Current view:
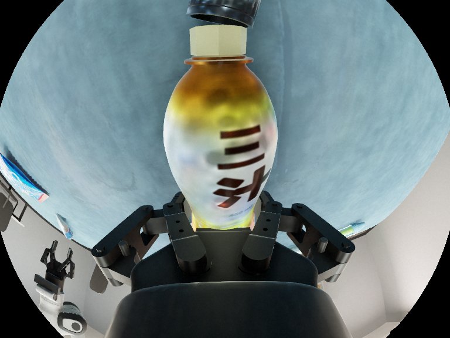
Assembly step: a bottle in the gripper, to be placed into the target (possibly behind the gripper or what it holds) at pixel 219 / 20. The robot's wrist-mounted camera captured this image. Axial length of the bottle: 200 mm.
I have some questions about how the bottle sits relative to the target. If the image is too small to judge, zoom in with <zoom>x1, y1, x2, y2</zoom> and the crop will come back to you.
<zoom>110, 0, 330, 220</zoom>
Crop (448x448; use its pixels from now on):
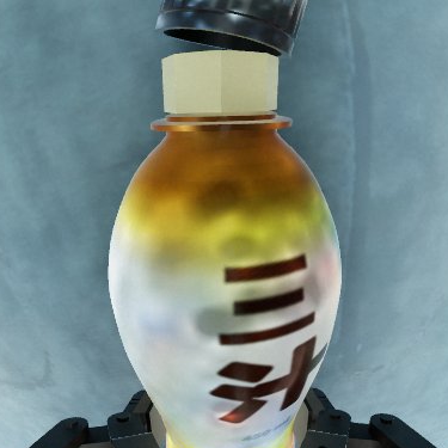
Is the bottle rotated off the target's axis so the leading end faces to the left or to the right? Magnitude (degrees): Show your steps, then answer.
Leading end at [220, 55]
50 mm back along its center line: [224, 245]
If it were straight, that would be at [180, 242]
The difference has a component of 43.5 px to the right
At about 3.66 px/mm, that's 43.5 / 3.66 = 11.9 mm
Its back end leans asin(11.9 / 50) = 14° that way, so its leading end points to the left
So: left, 14°
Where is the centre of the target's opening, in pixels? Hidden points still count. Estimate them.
[223, 41]
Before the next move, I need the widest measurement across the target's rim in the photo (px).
120 px
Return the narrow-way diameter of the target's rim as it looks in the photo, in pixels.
15 px
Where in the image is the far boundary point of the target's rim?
[221, 47]
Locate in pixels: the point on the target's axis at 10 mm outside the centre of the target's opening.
[213, 80]
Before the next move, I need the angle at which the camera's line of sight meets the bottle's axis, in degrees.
84°
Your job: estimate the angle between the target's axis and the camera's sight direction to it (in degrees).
82°
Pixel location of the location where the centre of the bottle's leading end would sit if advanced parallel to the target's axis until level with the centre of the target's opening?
[224, 40]
